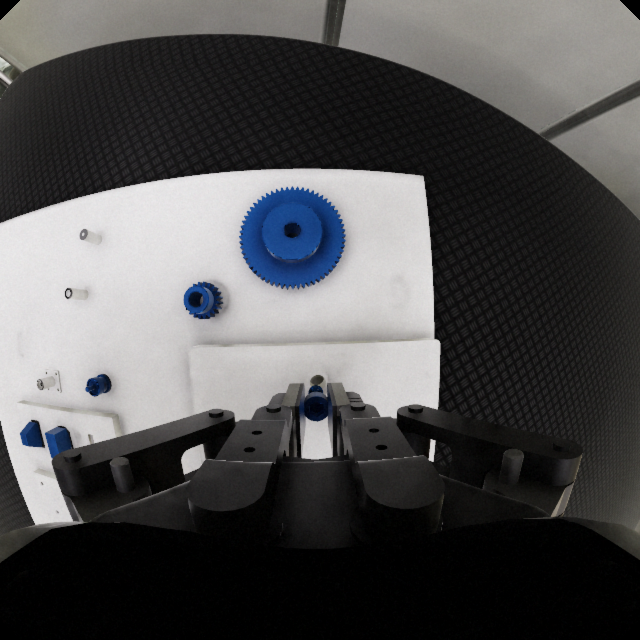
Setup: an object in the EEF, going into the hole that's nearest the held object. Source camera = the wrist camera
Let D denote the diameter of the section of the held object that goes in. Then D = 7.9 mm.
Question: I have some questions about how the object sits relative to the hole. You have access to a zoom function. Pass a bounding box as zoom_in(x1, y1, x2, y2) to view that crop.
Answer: zoom_in(270, 330, 370, 430)
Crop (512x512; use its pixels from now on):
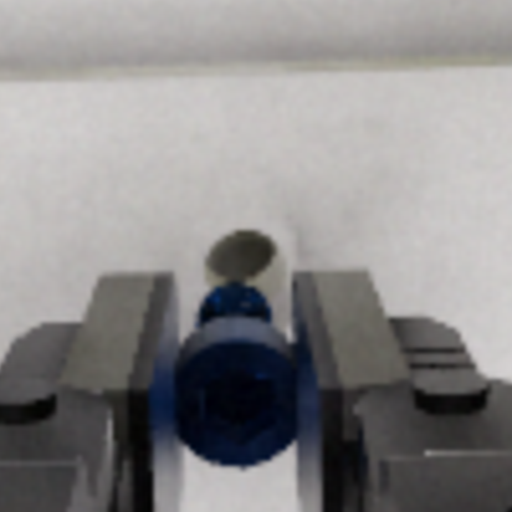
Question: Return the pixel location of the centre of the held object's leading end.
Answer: (234, 316)
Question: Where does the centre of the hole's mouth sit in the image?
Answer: (245, 270)
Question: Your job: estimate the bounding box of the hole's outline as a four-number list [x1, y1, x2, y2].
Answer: [205, 230, 286, 309]
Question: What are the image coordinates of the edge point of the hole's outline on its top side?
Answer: (245, 230)
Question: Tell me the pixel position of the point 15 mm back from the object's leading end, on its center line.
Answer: (236, 361)
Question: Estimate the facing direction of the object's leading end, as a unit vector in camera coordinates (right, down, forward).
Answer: [-0.02, -0.05, 1.00]
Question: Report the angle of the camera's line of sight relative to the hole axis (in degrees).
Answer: 13.6
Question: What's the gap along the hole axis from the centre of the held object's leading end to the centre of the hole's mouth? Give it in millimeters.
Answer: Hard to tell when looking along the axis: roughly 4 to 22 mm. A side view would settle it.
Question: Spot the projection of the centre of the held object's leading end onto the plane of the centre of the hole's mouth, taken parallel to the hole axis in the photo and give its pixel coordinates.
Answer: (229, 296)
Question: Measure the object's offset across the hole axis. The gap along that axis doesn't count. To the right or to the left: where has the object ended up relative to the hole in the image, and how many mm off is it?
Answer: To the left, 1.8 mm
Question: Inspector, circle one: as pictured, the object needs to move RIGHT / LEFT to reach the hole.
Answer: Right
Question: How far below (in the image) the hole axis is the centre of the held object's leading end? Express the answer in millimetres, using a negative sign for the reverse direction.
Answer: 3.0
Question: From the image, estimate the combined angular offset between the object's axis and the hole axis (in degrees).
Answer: 3.6
